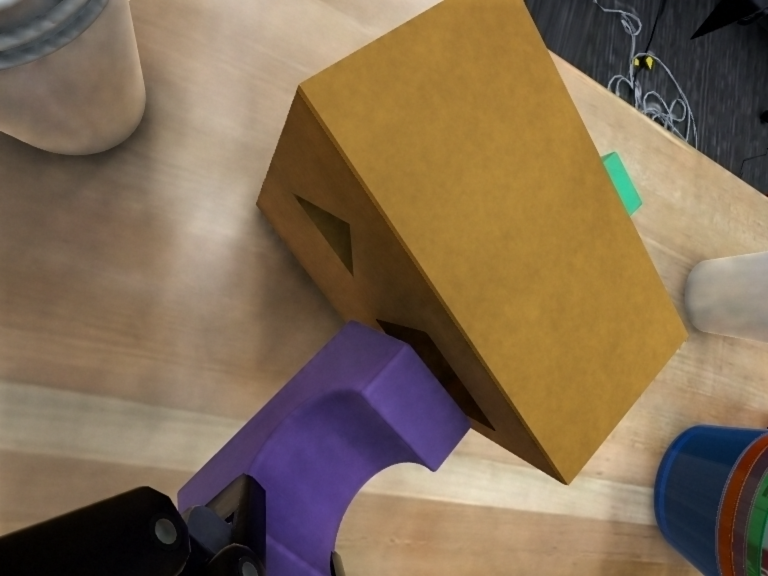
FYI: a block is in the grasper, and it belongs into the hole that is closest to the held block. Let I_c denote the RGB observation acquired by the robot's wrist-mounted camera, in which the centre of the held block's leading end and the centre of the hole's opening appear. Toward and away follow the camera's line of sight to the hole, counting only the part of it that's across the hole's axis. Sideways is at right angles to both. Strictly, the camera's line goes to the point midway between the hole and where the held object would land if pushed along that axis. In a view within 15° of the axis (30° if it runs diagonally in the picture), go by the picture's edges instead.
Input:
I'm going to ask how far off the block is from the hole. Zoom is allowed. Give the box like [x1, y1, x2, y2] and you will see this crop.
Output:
[180, 206, 550, 576]
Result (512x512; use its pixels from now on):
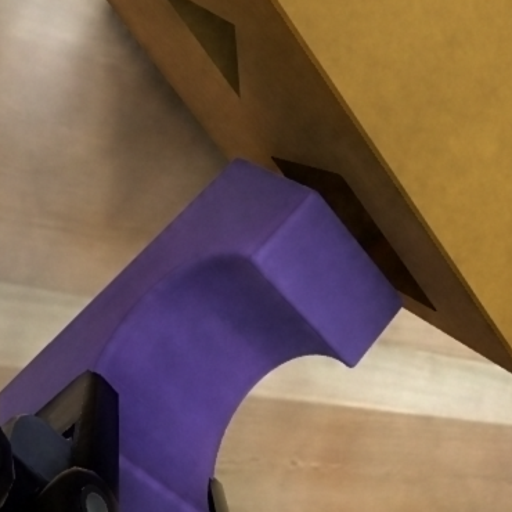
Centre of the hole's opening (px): [345, 226]
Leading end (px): [316, 223]
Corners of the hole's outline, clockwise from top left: [269, 155], [341, 174], [438, 313], [347, 262]
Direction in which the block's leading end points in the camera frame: [0.68, -0.68, 0.29]
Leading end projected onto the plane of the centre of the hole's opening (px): [331, 209]
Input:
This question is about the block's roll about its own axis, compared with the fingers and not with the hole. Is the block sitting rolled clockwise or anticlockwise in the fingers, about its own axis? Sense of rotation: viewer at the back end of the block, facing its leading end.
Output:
Clockwise
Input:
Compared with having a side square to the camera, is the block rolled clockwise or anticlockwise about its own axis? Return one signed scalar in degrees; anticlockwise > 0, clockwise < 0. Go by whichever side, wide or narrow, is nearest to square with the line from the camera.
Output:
-35
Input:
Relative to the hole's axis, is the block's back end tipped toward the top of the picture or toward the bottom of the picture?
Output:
Down
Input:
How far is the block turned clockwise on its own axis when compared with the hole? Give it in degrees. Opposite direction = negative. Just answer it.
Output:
8
